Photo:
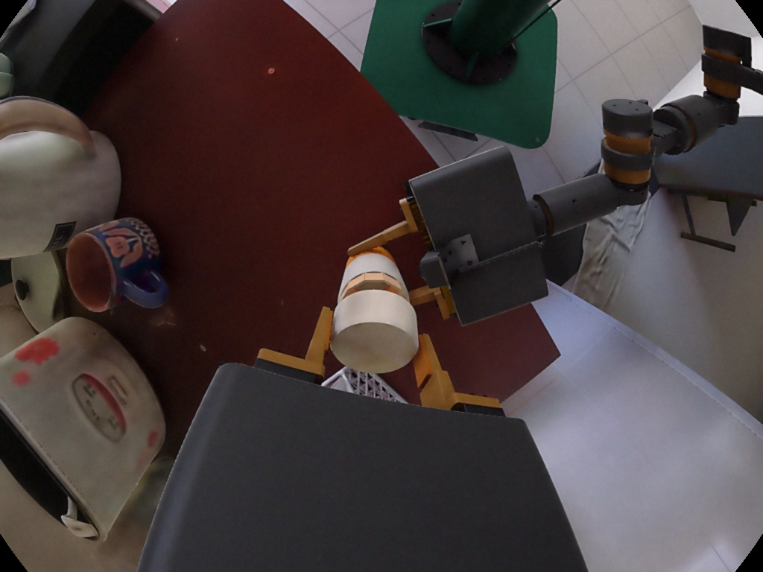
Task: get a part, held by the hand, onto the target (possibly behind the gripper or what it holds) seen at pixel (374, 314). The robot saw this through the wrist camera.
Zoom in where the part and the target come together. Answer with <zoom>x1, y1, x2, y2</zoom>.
<zoom>320, 230, 450, 360</zoom>
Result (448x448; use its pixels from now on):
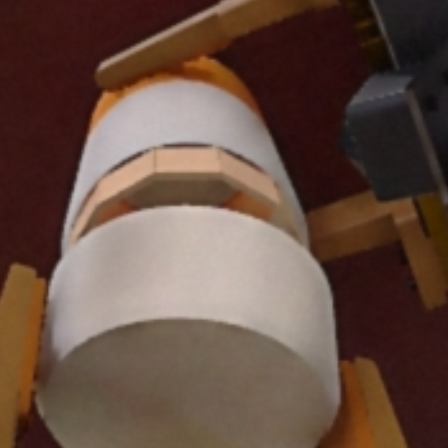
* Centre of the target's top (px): (188, 290)
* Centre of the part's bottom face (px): (189, 313)
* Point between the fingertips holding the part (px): (188, 347)
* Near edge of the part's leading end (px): (176, 205)
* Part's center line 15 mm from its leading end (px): (187, 377)
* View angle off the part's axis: 47°
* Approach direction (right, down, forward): [-0.05, -0.29, 0.96]
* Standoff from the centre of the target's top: 11.0 mm
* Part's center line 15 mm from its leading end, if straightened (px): (192, 348)
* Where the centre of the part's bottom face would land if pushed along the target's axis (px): (188, 290)
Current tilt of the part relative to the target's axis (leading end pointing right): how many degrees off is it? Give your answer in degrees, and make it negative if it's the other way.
+5
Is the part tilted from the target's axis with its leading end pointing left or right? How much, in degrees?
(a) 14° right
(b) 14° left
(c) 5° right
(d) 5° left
c
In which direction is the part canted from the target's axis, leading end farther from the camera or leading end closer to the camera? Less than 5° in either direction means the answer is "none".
Closer
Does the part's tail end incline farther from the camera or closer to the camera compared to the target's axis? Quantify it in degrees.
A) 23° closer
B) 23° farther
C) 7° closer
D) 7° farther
B
